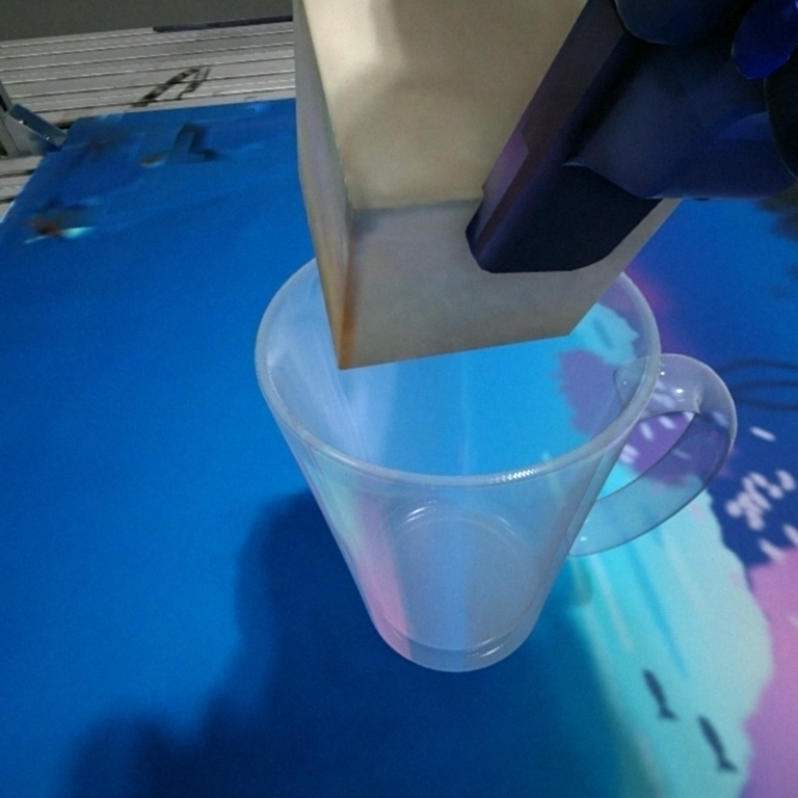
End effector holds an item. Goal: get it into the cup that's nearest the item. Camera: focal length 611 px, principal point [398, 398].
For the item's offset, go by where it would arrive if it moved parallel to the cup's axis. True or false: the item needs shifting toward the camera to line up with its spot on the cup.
True
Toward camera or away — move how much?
8.0 mm toward the camera.
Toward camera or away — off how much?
8.0 mm away from the camera.
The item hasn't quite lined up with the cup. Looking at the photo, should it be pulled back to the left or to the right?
It should be pulled back to the right.
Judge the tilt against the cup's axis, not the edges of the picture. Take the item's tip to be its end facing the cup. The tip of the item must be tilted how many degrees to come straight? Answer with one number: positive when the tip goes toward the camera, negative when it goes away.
+21.6°
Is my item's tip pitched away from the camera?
Yes.
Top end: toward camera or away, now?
toward
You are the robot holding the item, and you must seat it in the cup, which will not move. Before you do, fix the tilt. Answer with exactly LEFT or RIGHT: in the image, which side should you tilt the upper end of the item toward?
LEFT
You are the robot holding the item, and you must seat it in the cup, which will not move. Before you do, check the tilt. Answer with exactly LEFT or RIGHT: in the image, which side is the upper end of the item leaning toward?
RIGHT
